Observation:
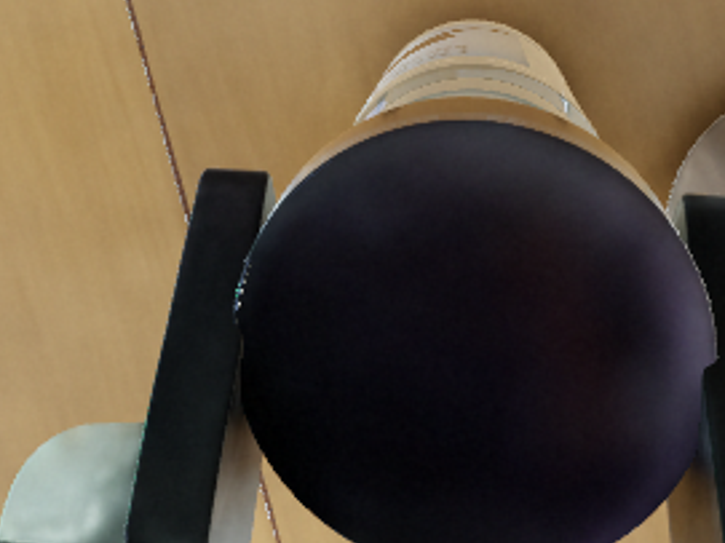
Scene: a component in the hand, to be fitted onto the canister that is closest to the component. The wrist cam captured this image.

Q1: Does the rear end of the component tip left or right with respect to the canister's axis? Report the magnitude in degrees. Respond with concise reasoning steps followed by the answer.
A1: Leading end at (466, 307)
10 mm back along its center line: (466, 349)
If it were straight, that would be at (465, 347)
The difference has a component of 0.3 px right
At about 10.93 px/mm, that's 0.3 / 10.93 = 0.0 mm
Its rear end leans asin(0.0 / 10) = 0° that way
=> 0 degrees
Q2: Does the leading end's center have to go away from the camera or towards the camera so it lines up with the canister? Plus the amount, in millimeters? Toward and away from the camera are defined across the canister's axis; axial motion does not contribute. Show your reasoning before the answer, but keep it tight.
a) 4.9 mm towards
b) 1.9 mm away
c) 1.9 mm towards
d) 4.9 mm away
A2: Leading end at (466, 307), canister at (471, 229)
Gap along the axis ≈ 33.6 mm
Pushed straight on, it lands at (468, 215)
Its miss has a component of 13.5 px towards the camera
Scale that way ≈ 7.2 px/mm
Offset = 13.5 / 7.2 = 1.9 mm
=> b
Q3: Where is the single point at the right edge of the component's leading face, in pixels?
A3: (691, 319)
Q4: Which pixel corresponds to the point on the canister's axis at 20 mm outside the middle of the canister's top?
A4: (470, 280)
